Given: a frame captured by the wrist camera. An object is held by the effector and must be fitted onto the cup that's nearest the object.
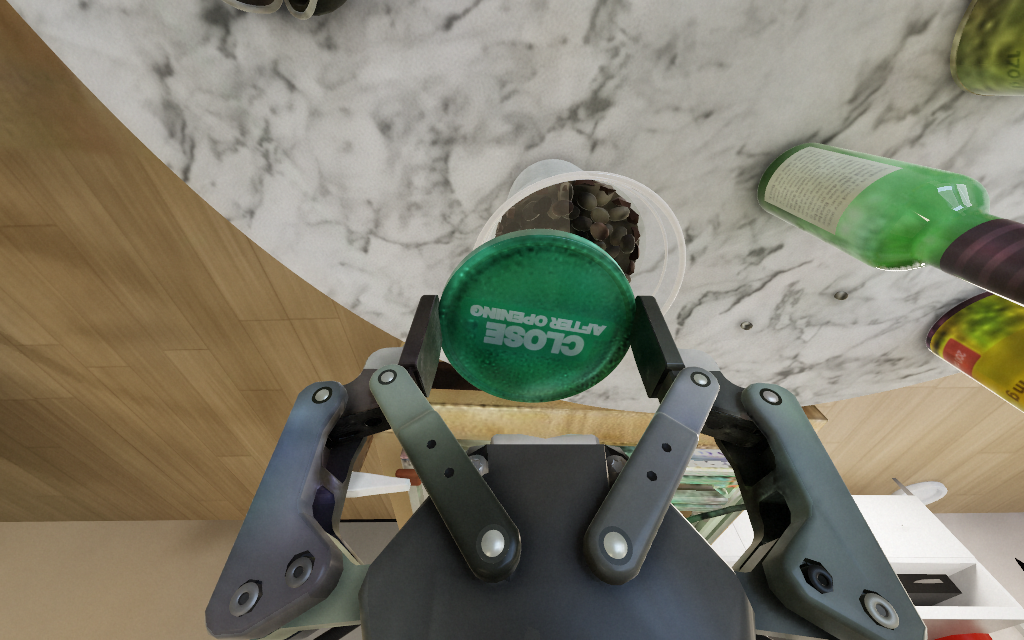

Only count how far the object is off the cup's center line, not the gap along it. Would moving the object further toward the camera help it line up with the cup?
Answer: Yes
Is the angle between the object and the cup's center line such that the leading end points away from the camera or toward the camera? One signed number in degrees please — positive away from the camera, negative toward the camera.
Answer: 4
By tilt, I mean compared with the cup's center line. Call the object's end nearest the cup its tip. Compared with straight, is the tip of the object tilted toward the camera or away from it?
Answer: The tip is tilted 4° away from the camera.
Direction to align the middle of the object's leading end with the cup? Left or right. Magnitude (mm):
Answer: right, 20.9 mm
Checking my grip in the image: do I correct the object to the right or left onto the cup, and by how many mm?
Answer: Right, 20.9 mm
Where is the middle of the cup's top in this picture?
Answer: (575, 285)
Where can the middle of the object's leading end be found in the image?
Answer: (535, 323)
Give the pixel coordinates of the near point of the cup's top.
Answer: (560, 174)
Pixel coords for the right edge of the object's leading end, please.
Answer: (633, 305)
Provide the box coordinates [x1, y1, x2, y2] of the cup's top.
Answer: [468, 171, 687, 362]
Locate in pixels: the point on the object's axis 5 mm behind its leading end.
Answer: (535, 329)
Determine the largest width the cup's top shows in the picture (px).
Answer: 222 px
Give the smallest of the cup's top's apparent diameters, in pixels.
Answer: 186 px
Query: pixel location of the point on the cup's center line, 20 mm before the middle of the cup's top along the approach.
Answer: (583, 310)
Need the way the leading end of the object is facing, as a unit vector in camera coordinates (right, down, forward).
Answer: [0.01, -0.53, 0.85]
